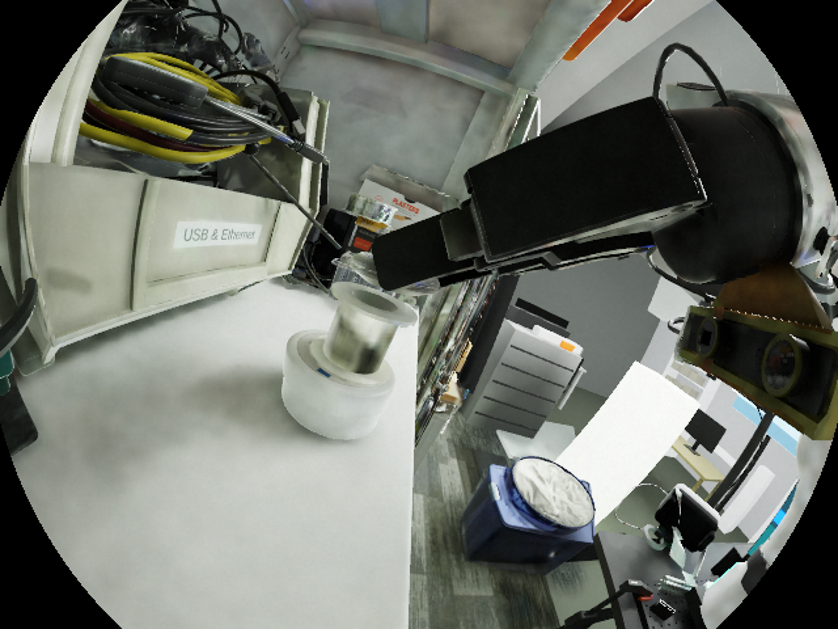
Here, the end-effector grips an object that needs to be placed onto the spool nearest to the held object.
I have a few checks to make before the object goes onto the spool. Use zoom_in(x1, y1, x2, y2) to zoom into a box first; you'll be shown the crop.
zoom_in(250, 210, 460, 420)
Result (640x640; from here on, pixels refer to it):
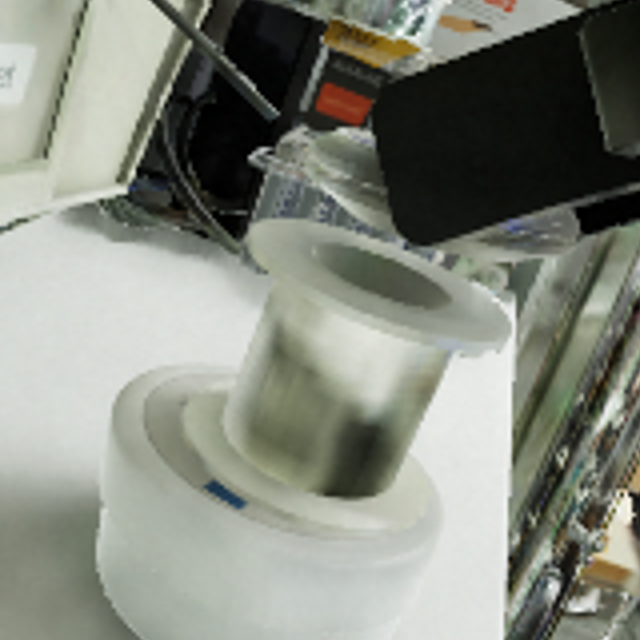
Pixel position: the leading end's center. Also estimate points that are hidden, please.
(431, 231)
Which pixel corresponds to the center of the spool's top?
(381, 273)
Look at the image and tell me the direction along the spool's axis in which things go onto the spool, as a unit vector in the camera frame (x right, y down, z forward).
[-0.38, 0.90, 0.23]
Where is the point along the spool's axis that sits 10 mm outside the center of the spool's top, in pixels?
(404, 212)
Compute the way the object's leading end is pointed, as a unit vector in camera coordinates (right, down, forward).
[-0.31, 0.92, 0.23]
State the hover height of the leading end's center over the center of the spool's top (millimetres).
8 mm
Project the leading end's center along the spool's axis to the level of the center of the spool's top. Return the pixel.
(413, 277)
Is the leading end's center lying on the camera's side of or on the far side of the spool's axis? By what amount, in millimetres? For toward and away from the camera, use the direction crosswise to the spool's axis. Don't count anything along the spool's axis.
Unclear from this view: somewhere between 2 mm to the camera's side and 9 mm to the far side. A closer look or another angle would help.
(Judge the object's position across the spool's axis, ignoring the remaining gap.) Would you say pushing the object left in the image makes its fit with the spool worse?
No
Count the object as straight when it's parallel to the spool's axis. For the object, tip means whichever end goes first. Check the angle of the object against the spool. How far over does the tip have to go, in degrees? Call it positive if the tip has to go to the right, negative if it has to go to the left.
-4°
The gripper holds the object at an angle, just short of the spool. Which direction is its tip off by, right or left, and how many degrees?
Right, 4 degrees
